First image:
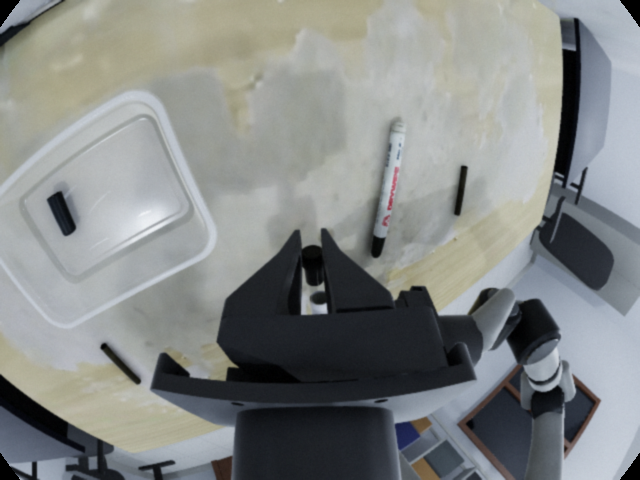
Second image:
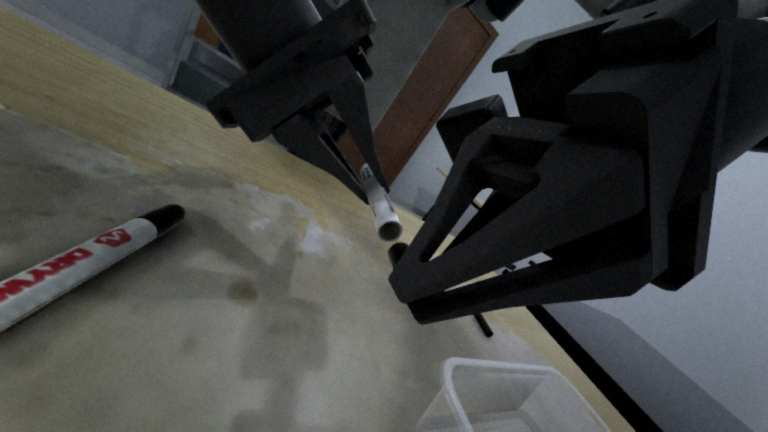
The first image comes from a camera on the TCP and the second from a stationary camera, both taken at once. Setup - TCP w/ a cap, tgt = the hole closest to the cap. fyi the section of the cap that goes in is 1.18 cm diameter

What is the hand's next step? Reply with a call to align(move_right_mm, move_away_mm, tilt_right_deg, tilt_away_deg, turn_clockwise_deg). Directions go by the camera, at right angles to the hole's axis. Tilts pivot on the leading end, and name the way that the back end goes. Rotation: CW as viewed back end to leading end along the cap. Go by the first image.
align(2.1, 0.1, 0, 3, 0)

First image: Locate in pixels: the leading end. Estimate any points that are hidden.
(314, 280)

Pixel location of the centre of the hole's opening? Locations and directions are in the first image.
(319, 297)

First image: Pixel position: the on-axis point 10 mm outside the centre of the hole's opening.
(318, 287)

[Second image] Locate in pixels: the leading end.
(398, 251)

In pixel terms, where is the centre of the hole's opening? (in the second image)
(390, 231)

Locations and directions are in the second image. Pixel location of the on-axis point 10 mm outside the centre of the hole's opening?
(393, 242)

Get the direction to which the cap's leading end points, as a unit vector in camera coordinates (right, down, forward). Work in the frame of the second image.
[-0.22, -0.44, 0.87]

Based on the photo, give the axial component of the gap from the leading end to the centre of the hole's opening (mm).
16.4 mm

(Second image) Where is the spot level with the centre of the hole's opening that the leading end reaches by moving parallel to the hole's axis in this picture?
(392, 234)

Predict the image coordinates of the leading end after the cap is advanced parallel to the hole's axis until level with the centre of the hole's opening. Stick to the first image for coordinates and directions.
(316, 298)

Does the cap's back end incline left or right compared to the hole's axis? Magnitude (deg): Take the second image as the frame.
Right, 3 deg

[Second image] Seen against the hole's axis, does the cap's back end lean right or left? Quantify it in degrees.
Right, 3 deg

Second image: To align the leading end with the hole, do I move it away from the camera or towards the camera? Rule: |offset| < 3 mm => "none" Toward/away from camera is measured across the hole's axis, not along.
none

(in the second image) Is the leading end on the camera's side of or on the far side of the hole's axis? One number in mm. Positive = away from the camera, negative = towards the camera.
1.9
